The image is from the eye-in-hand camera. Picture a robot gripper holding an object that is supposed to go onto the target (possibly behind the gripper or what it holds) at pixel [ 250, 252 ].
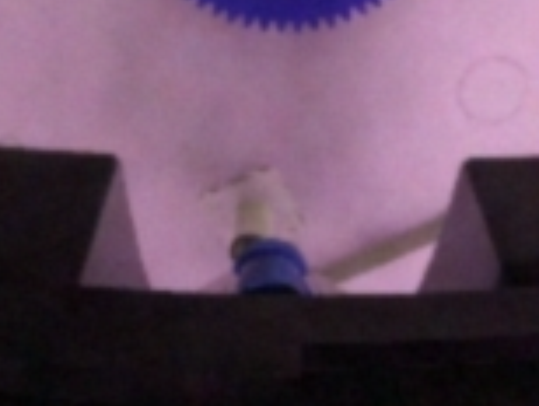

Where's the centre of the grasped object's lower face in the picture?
[269, 268]

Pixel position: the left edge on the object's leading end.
[231, 266]

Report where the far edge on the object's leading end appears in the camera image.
[268, 298]

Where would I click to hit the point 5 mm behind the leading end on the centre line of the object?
[269, 282]

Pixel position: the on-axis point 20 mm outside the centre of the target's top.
[246, 311]

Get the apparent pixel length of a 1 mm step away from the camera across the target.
4.1

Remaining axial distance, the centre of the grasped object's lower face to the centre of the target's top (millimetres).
3 mm

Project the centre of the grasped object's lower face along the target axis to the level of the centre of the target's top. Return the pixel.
[270, 260]

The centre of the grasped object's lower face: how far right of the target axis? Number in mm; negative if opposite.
+4

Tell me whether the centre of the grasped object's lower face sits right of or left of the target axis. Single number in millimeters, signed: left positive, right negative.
-4
